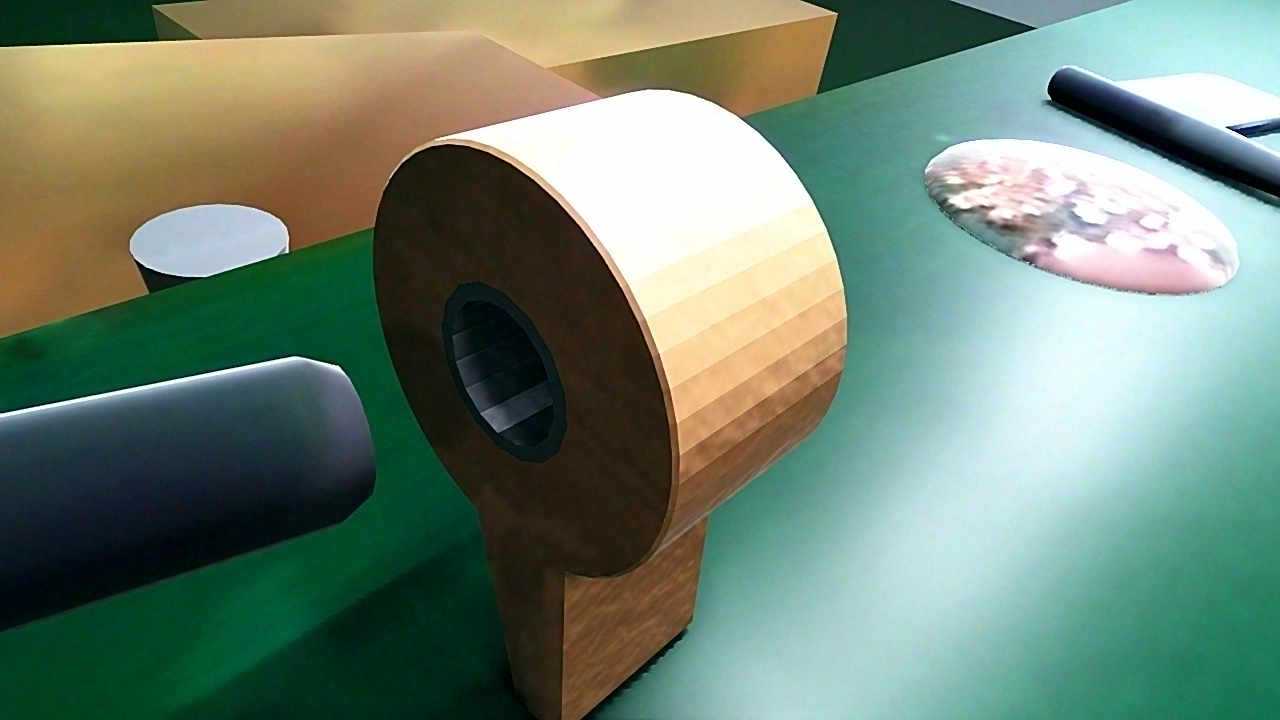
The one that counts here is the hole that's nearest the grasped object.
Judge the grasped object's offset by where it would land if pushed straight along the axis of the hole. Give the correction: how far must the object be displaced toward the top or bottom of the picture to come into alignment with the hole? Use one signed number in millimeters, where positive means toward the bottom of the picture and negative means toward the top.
+1.7 mm
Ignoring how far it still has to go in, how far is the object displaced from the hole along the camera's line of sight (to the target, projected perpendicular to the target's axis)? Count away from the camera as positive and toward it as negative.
+3.1 mm
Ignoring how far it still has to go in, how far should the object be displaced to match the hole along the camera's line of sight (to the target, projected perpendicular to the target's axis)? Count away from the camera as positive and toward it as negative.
-3.1 mm
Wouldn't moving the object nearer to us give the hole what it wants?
Yes
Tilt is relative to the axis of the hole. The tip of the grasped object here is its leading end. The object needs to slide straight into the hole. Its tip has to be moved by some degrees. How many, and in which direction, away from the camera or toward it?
3 degrees, away from the camera.
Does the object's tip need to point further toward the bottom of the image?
No
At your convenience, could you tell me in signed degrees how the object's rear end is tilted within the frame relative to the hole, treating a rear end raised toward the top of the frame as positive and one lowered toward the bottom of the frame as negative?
+11°
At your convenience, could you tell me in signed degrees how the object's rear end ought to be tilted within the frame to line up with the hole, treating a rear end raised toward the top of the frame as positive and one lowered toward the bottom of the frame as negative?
-11°
